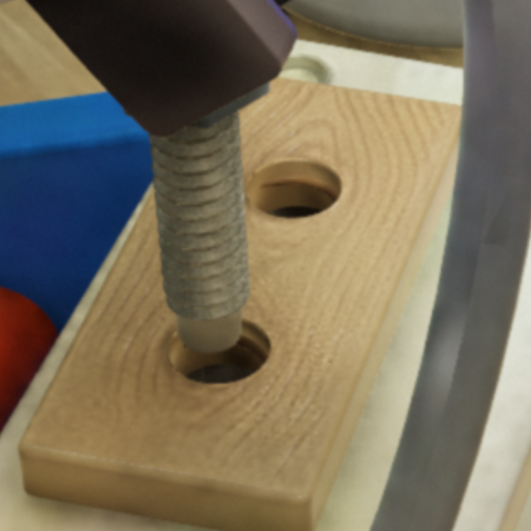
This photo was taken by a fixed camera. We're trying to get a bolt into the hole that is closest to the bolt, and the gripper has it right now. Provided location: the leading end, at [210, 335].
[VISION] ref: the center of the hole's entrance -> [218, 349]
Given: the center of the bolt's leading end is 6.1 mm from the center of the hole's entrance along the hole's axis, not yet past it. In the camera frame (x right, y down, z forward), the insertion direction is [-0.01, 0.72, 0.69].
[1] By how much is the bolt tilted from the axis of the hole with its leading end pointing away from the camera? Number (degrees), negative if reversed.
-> +1
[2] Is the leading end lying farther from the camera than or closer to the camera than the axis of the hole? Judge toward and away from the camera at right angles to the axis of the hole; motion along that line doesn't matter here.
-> Closer
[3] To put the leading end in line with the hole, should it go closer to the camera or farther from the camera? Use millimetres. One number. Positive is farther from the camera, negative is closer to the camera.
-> +4.0
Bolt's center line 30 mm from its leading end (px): [196, 156]
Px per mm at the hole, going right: 7.4
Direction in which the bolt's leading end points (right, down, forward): [0.00, 0.71, 0.70]
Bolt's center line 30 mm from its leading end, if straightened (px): [197, 154]
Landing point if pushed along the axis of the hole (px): [212, 369]
